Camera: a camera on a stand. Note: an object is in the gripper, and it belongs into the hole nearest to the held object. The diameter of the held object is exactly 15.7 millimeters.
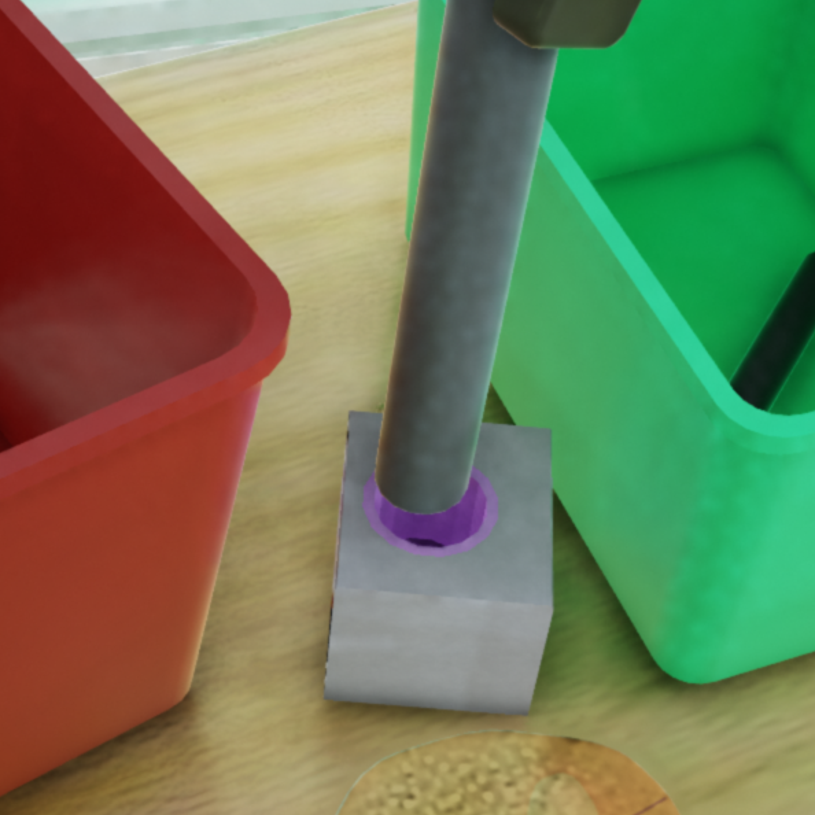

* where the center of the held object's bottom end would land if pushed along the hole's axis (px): [415, 514]
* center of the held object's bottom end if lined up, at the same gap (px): [435, 471]
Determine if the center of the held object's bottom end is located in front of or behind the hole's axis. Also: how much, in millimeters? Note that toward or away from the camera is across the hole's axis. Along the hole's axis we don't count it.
in front, 3.1 mm
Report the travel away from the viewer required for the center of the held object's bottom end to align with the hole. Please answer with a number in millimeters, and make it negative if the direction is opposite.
3.1
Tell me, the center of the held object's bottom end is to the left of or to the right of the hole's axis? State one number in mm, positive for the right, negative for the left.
-2.3
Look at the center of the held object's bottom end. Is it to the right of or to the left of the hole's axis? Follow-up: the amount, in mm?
left, 2.3 mm
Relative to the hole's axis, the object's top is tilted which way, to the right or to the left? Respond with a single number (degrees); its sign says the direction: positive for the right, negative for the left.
1
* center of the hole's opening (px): [430, 502]
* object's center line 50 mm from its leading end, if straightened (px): [451, 267]
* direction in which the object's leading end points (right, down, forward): [-0.10, 0.65, 0.75]
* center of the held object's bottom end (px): [420, 483]
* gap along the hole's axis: 8.2 mm
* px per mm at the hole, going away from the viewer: 4.4
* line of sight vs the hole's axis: 40°
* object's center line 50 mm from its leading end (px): [459, 266]
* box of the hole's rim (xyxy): [374, 459, 486, 547]
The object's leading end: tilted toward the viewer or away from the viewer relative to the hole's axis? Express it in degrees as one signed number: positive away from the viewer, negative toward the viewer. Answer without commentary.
-1
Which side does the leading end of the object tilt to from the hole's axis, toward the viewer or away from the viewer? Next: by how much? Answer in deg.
toward, 1°
